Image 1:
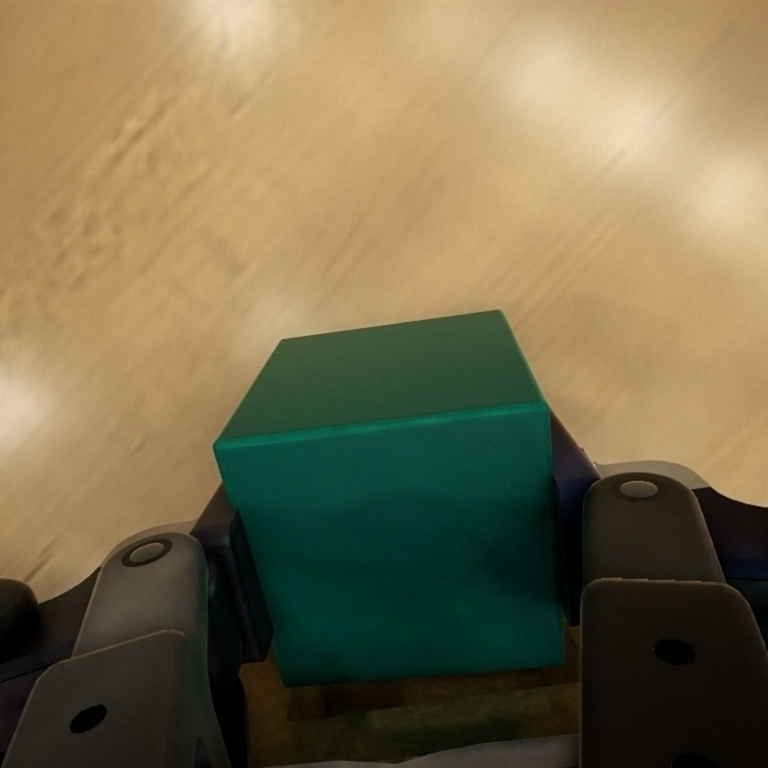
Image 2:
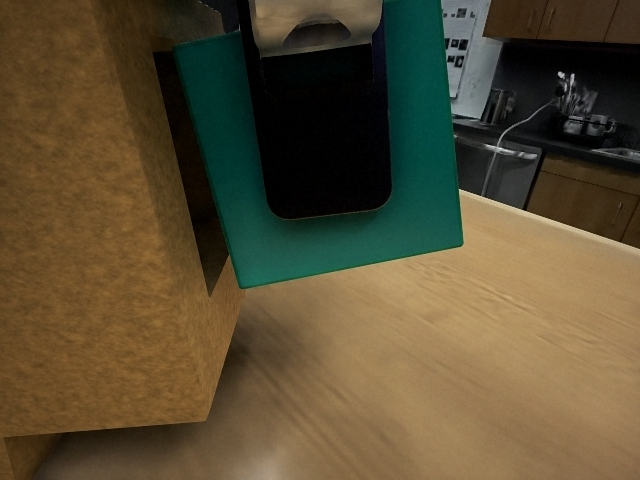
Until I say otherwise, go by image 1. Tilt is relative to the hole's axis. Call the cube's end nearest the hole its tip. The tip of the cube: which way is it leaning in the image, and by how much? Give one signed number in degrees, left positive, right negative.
-2°
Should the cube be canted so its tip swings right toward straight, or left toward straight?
Left
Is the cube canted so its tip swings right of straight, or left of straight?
Right
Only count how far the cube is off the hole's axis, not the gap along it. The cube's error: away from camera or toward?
Away from the camera.
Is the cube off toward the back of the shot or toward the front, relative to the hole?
Toward the back
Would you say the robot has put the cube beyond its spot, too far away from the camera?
Yes
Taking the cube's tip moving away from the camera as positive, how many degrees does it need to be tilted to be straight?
-6°
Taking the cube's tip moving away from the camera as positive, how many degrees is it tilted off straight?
6°
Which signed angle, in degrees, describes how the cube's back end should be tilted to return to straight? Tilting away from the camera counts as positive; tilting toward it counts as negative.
+6°
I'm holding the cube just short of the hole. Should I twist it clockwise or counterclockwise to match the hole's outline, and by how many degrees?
Counterclockwise, 6 degrees.
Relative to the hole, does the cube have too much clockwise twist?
Yes.
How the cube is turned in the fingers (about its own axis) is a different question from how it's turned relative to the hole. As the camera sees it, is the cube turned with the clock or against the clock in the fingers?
with
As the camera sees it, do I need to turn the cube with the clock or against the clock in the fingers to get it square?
against
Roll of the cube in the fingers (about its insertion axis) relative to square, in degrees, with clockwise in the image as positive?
2°
